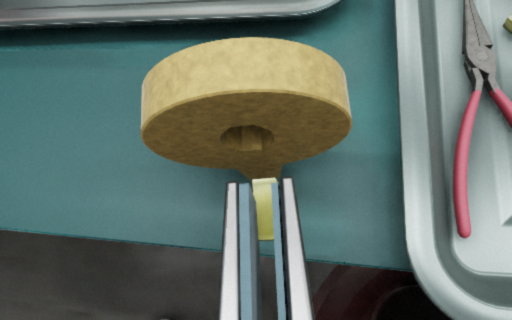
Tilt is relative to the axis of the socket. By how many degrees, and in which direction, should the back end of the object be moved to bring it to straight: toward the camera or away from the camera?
6°, toward the camera
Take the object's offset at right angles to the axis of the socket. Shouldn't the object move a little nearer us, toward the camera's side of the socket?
Yes
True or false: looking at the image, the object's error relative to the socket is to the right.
True
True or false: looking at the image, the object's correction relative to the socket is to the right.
False
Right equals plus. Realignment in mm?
-6.2 mm
